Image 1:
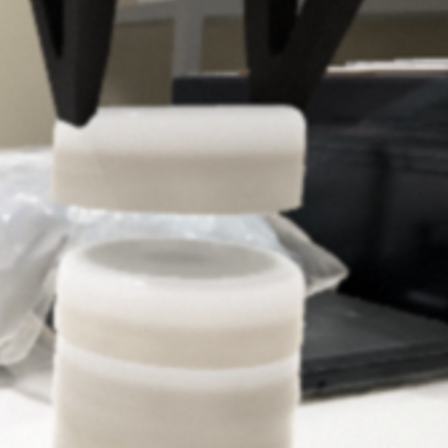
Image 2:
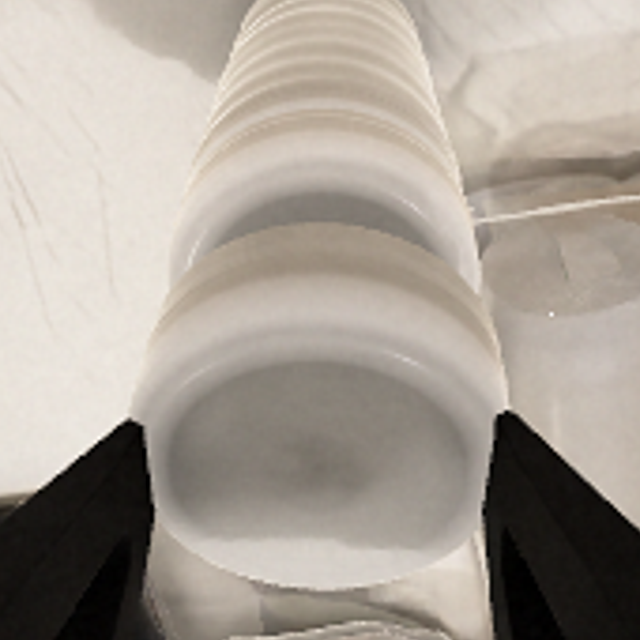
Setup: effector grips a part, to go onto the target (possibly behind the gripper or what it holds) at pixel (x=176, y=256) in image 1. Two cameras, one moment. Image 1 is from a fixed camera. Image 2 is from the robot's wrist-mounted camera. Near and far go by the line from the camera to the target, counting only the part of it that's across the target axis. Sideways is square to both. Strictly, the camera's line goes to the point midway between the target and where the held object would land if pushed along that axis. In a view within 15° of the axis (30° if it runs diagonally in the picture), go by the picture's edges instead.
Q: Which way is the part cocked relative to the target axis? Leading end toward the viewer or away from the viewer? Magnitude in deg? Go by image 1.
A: 3° toward
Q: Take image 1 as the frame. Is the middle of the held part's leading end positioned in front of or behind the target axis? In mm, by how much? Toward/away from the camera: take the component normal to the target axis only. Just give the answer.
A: 4.1 mm behind
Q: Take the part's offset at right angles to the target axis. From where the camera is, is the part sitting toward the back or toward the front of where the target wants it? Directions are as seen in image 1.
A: back
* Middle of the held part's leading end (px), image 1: (169, 199)
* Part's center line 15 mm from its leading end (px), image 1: (173, 133)
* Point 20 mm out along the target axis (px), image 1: (182, 168)
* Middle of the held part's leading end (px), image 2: (323, 372)
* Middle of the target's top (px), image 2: (323, 301)
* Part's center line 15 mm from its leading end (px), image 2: (319, 444)
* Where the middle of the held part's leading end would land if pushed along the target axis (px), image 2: (324, 324)
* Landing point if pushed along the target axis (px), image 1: (166, 252)
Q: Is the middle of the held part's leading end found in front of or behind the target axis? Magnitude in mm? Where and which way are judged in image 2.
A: 4.7 mm behind
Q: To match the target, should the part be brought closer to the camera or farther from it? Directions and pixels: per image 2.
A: Closer
